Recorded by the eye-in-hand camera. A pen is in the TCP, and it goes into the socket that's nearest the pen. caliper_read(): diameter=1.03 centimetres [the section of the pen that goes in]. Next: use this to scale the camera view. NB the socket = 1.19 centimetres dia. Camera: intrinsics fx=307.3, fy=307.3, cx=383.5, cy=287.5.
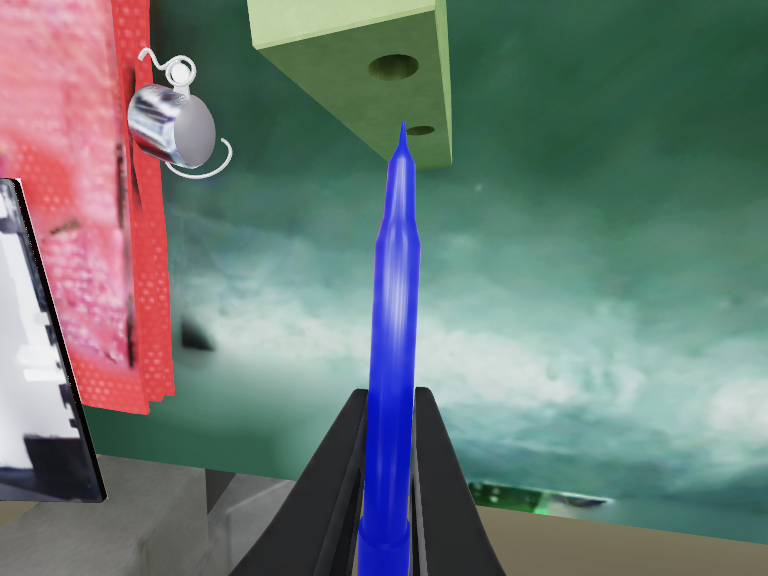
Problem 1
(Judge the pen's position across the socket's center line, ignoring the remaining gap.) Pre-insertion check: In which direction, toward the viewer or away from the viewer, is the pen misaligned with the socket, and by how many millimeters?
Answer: Toward the viewer, 5.0 mm
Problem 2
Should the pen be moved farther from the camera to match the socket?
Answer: Yes
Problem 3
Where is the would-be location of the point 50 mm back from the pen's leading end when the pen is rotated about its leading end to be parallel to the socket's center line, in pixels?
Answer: (412, 336)
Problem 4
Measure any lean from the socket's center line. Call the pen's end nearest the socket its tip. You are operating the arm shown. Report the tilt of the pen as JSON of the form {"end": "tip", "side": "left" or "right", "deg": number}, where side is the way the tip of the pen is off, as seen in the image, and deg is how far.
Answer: {"end": "tip", "side": "right", "deg": 5.4}
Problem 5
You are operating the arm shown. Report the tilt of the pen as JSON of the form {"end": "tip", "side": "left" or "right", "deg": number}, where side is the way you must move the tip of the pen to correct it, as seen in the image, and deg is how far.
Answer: {"end": "tip", "side": "left", "deg": 5.4}
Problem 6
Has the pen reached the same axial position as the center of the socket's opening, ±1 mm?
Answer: no
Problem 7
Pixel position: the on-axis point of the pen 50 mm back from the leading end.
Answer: (393, 345)
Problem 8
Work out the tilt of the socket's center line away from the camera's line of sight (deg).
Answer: 65.9 degrees
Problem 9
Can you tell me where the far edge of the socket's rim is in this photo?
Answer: (394, 80)
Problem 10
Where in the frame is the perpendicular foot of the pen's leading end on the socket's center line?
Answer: (396, 130)
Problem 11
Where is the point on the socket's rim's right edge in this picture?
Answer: (419, 66)
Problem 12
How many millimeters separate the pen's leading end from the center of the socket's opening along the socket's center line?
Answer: 13.2 mm
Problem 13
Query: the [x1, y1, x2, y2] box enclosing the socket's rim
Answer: [367, 54, 419, 80]
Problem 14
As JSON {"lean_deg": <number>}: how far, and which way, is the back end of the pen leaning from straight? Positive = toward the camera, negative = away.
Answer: {"lean_deg": 9.2}
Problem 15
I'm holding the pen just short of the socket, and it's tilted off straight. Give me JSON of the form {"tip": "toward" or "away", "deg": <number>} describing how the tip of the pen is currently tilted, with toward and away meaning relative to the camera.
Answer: {"tip": "away", "deg": 9.2}
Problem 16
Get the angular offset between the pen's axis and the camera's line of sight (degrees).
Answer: 64.2 degrees
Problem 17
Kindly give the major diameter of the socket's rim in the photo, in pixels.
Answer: 52 px
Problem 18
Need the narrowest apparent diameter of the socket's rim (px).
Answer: 26 px
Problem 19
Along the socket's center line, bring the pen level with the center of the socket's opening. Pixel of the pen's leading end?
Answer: (400, 56)
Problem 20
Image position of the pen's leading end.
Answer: (403, 123)
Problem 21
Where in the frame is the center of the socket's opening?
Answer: (393, 68)
